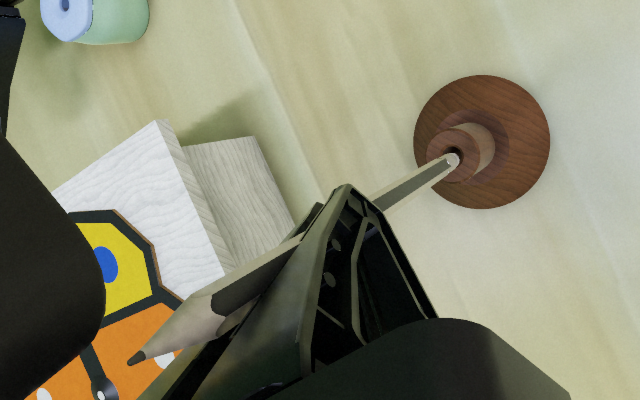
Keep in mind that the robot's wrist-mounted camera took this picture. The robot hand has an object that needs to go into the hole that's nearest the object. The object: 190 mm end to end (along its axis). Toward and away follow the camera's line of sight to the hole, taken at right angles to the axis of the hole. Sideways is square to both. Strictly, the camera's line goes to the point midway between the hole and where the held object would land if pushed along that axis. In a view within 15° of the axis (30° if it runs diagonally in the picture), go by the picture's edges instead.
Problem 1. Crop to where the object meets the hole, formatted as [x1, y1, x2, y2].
[400, 100, 500, 200]
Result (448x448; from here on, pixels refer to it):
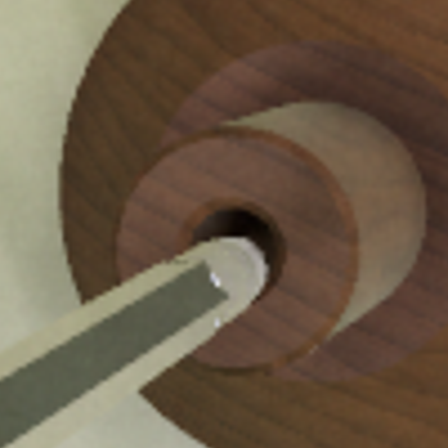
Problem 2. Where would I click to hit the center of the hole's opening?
[230, 252]
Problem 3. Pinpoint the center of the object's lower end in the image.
[234, 269]
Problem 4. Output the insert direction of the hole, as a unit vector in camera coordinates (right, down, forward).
[0.46, -0.19, 0.87]
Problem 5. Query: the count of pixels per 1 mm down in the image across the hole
9.7
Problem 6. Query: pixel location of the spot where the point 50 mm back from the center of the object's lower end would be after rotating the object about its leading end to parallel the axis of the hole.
[75, 350]
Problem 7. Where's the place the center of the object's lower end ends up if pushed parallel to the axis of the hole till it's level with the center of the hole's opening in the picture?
[276, 248]
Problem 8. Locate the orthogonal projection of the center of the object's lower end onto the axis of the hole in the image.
[185, 274]
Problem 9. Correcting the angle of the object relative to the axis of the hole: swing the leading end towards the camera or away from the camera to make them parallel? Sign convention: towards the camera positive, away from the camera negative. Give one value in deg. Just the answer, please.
1
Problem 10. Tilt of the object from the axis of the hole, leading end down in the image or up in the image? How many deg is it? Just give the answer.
Up, 1 deg
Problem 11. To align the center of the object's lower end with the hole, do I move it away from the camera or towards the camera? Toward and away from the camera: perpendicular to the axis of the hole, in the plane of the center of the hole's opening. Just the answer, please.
Away
